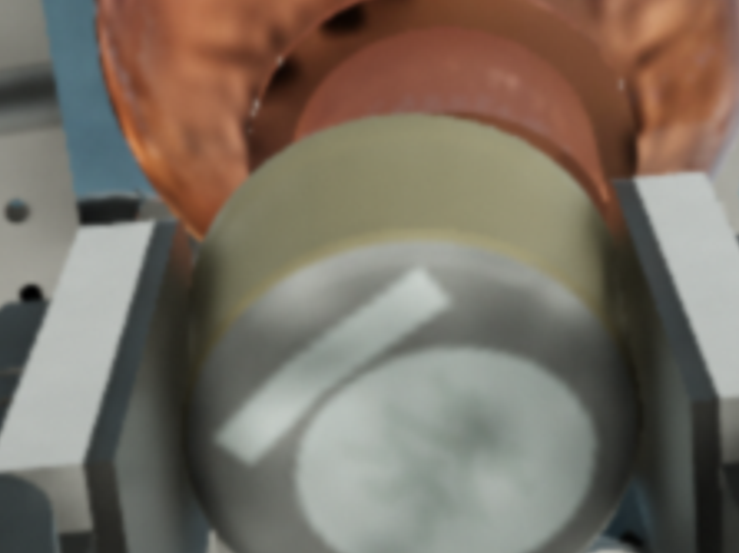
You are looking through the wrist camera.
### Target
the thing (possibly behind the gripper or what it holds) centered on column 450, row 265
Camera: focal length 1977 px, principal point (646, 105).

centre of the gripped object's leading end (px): (409, 309)
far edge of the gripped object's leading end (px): (414, 490)
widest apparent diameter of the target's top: 340 px
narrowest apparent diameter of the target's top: 296 px
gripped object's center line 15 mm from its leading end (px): (414, 421)
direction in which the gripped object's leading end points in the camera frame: [-0.13, -0.39, 0.91]
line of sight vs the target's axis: 29°
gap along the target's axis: 0.0059 m
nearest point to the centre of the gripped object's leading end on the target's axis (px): (452, 304)
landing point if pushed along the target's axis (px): (409, 269)
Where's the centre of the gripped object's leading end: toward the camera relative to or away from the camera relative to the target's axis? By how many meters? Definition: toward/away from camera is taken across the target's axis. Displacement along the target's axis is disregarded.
away, 0.0002 m
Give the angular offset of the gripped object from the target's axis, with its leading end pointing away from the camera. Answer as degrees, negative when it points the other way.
1
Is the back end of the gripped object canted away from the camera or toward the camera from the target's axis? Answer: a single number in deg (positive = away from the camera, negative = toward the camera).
-1
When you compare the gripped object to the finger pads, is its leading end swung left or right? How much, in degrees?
0°
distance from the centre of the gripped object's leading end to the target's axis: 0.0031 m
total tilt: 1°
